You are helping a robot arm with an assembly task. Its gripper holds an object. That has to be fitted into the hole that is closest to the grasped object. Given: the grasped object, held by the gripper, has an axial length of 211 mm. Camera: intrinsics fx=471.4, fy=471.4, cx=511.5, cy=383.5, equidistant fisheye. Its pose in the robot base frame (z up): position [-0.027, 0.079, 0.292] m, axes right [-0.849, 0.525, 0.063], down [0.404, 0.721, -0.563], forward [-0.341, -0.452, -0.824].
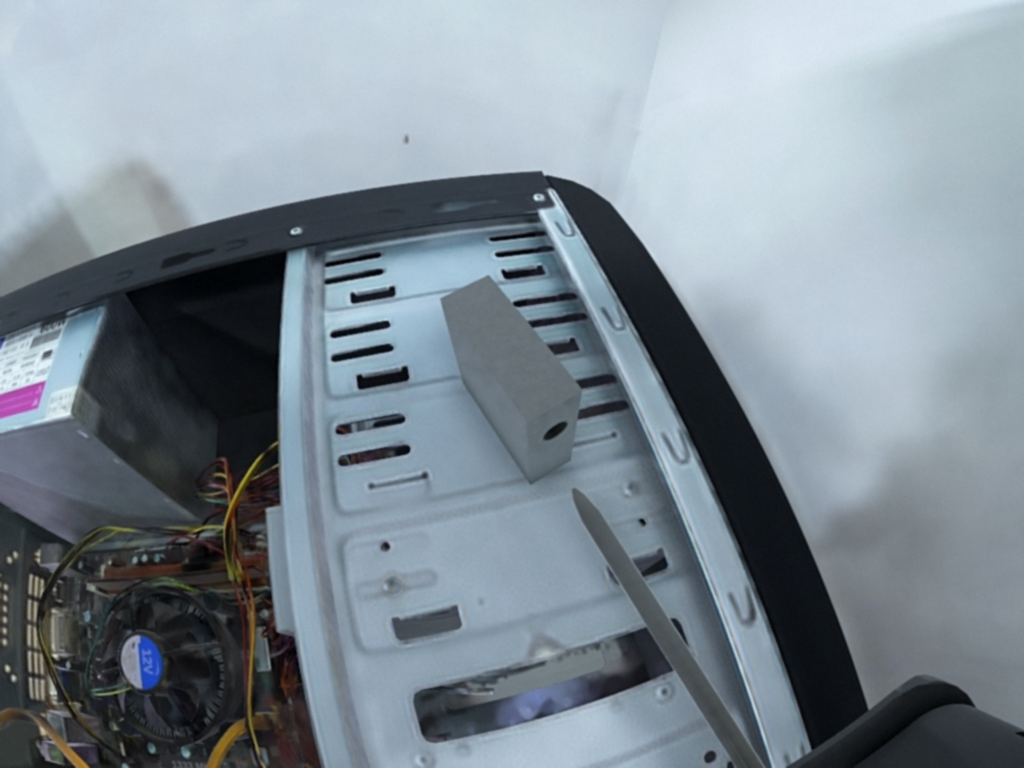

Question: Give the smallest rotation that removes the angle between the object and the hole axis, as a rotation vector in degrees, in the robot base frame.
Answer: [-9, 0, 6]
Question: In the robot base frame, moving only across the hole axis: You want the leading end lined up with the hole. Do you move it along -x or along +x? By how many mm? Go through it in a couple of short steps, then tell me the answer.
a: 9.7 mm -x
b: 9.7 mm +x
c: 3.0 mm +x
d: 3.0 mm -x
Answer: Move right ≈ 4.9 mm, along [-0.93, 0.00, 0.38]
Move to the far side ≈ -4.0 mm, along [-0.38, 0.00, -0.93]
x: 4.9 × -0.93 + -4.0 × -0.38 = -3.0 mm
Answer: d
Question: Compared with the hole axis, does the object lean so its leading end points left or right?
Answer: right
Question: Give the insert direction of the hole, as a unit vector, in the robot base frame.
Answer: [-0.01, -1.00, 0.00]
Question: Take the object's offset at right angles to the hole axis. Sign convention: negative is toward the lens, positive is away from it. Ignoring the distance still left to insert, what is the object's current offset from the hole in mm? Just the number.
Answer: 4.0
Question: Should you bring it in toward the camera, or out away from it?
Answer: In toward the camera
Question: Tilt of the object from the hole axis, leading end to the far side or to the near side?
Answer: far side
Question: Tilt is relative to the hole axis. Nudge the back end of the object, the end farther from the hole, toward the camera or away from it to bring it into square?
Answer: Away from it
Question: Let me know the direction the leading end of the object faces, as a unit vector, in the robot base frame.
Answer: [-0.11, -0.98, -0.15]
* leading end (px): [573, 489]
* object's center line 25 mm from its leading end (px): [624, 570]
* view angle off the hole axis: 71°
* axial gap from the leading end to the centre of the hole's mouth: 14.4 mm
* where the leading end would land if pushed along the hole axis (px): [543, 446]
